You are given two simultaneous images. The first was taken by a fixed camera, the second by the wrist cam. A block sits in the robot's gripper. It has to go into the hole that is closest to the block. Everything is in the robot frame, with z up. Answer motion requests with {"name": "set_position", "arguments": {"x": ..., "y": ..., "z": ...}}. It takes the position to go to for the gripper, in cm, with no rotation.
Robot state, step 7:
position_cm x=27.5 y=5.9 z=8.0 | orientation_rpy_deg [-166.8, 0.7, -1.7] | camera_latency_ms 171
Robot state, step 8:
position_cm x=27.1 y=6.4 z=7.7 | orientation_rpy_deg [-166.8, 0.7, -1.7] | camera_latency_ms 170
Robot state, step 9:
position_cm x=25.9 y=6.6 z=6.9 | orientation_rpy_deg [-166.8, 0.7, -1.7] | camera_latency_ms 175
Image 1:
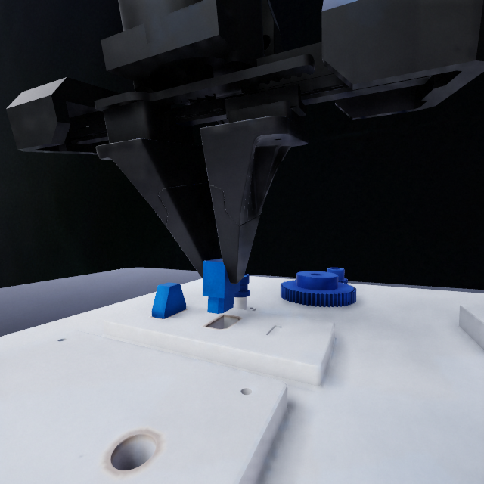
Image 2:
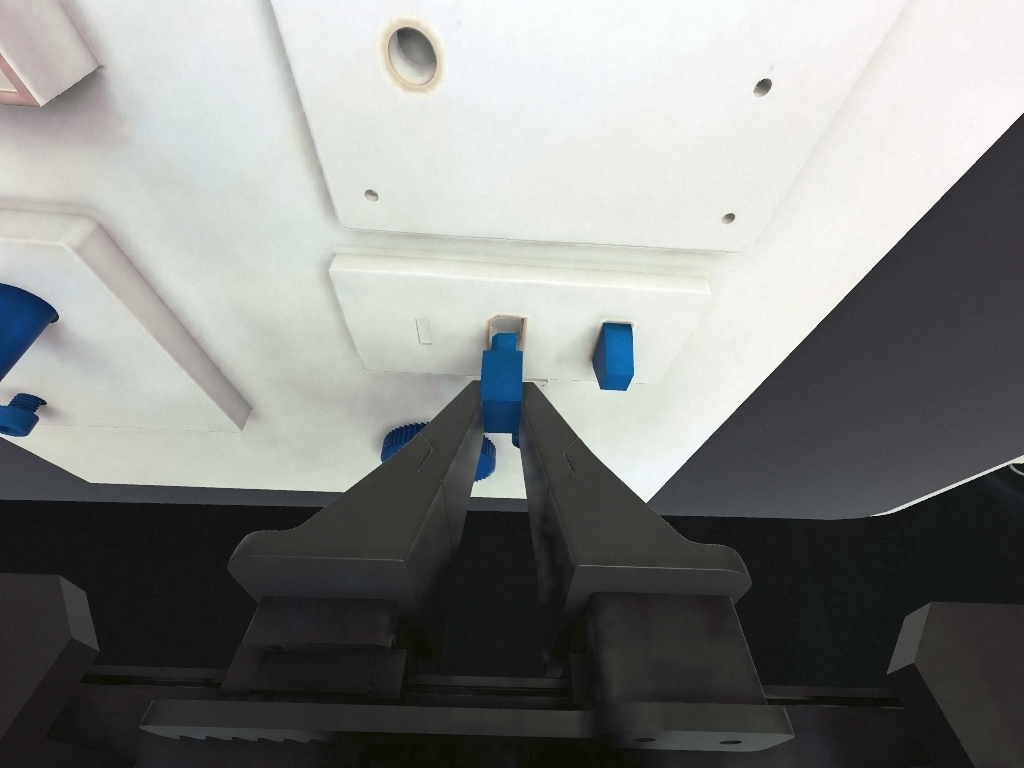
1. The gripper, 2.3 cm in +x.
{"name": "set_position", "arguments": {"x": 28.2, "y": 6.6, "z": 6.9}}

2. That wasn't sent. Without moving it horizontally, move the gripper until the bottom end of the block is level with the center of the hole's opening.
{"name": "set_position", "arguments": {"x": 25.9, "y": 6.6, "z": 6.2}}

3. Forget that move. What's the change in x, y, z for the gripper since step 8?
x=-1.2 y=0.2 z=-0.8
